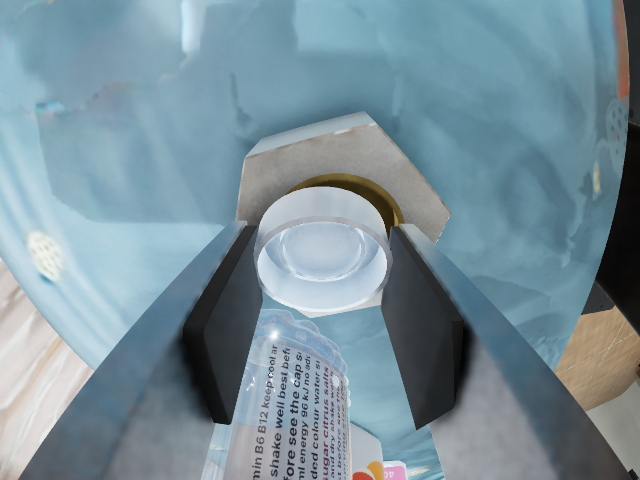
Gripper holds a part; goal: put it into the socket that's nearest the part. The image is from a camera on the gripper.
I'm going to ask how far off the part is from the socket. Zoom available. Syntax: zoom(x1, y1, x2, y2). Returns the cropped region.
zoom(160, 50, 410, 300)
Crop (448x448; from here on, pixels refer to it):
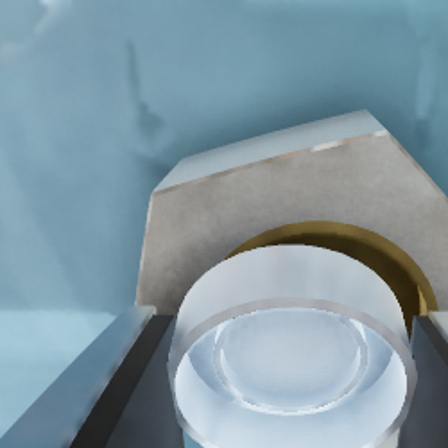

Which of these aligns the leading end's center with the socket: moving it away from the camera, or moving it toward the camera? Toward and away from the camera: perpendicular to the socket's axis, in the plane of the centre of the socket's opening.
away

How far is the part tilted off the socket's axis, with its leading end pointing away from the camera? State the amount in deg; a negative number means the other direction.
-11

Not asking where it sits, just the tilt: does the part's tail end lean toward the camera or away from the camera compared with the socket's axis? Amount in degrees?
away, 11°

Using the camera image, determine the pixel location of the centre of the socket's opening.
(317, 339)

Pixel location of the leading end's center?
(290, 338)

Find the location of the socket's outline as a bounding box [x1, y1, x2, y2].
[204, 232, 428, 425]

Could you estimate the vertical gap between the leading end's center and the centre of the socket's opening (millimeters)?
5.2 mm

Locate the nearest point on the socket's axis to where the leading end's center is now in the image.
(318, 357)
